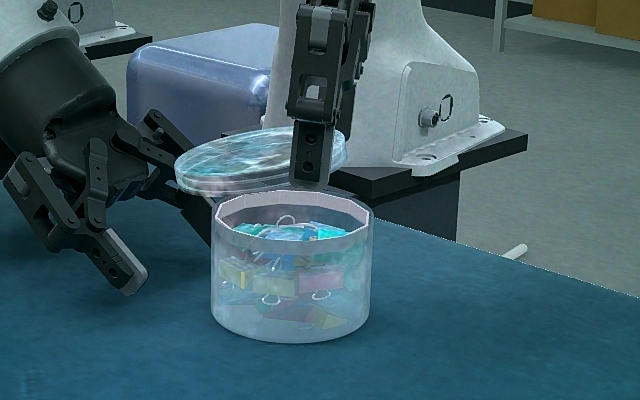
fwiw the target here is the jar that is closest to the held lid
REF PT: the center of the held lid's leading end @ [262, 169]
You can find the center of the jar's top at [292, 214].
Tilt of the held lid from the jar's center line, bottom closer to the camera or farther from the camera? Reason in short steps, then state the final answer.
If it were straight, the held lid would be seen about 73° from end-on
It's seen about 75° from end-on
Its top leans 75 - 73 = 2° farther from the camera, so its bottom points closer to the camera
So: closer
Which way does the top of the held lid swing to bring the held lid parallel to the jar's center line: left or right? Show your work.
Bottom at [262, 169]
10 mm back along its center line: [259, 153]
If it were straight, that would be at [263, 153]
The difference has a component of 3.2 px left
At about 1.7 px/mm, that's 3.2 / 1.7 = 1.9 mm
Its top leans asin(1.9 / 10) = 11° that way, so its bottom points right
So: right
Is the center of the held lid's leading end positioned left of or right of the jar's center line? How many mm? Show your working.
Bottom at [262, 169], jar at [292, 214]
Gap along the axis ≈ 28.9 mm
Pushed straight on, it lands at [261, 215]
Its miss has a component of 31.2 px left
Scale that way ≈ 1.68 px/mm
Offset = 31.2 / 1.68 = 18.6 mm
So: left, 18.6 mm
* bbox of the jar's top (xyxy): [216, 190, 369, 241]
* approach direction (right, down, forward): [-0.03, 0.95, 0.32]
